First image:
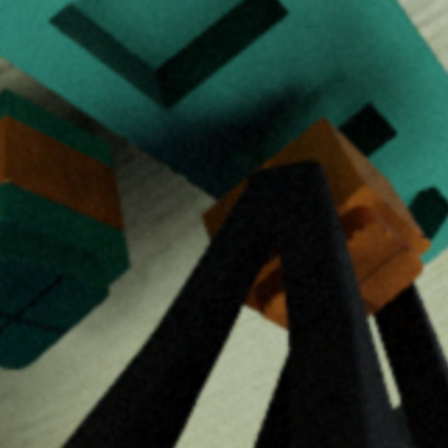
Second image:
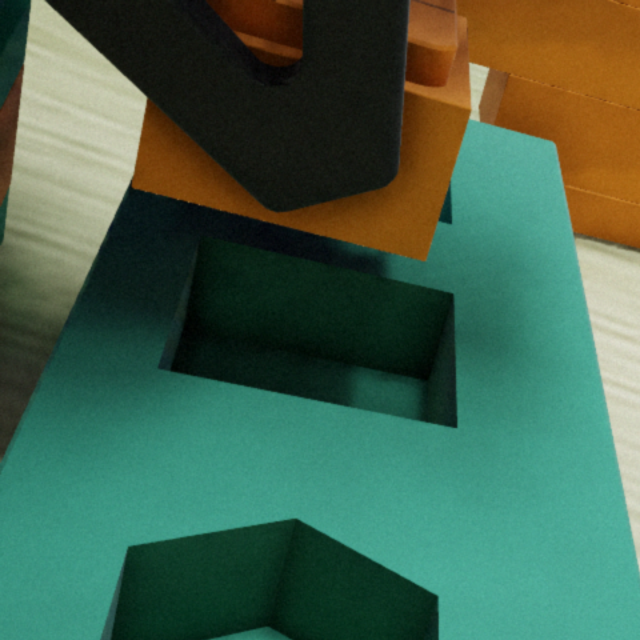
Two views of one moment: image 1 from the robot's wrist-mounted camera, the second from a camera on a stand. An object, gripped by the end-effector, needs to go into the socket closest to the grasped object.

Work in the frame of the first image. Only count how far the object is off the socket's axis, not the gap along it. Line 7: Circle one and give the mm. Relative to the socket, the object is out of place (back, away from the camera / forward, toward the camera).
Forward, toward the camera, 6.5 mm
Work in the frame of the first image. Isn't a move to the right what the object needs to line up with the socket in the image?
Yes
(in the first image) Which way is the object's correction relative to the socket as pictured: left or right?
Right
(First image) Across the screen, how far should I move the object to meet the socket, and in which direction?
8.8 mm to the right
